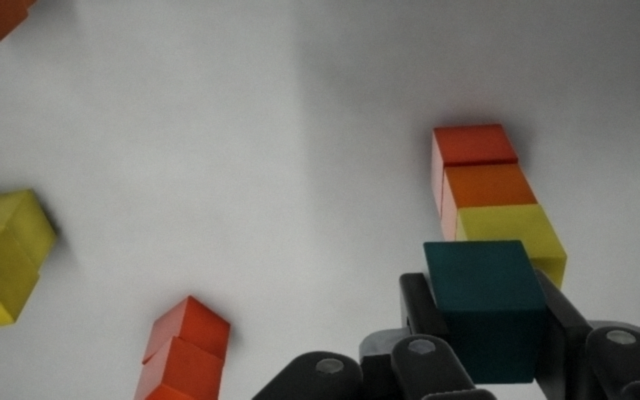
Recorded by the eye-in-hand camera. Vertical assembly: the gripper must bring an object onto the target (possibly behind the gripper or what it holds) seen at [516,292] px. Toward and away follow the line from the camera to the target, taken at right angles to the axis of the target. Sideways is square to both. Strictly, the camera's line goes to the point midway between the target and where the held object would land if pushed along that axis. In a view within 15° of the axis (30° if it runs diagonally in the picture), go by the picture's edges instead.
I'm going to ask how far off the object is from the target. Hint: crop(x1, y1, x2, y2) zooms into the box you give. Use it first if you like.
crop(230, 60, 570, 400)
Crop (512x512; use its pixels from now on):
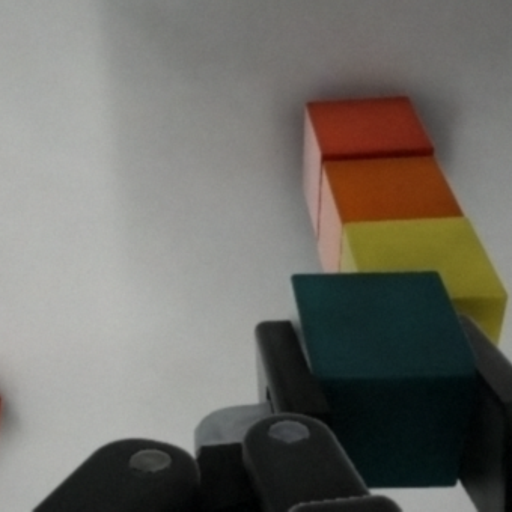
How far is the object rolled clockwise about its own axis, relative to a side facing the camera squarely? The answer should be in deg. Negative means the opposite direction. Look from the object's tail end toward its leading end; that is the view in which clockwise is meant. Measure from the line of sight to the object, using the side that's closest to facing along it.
18
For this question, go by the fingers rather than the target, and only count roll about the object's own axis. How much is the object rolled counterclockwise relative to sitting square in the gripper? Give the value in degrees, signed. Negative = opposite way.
-1
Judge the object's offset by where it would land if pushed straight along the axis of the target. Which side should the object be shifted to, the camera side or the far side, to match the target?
The far side, 17 mm.
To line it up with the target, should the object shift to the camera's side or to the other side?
the other side
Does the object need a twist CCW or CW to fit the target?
It needs a 2° twist CCW.
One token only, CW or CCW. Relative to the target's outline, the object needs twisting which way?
CCW
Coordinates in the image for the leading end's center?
[356, 327]
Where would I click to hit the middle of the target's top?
[431, 350]
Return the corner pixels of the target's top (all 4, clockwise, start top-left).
[367, 301], [511, 294], [489, 396], [357, 402]
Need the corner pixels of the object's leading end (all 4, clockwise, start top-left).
[289, 271], [439, 268], [418, 378], [280, 381]
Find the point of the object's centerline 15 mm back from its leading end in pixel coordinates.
[374, 387]
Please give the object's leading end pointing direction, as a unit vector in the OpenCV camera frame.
[-0.01, -0.56, 0.83]
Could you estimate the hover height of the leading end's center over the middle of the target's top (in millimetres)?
6
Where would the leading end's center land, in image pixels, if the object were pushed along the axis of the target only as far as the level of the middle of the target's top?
[349, 304]
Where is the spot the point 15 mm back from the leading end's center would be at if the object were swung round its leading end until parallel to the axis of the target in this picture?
[374, 388]
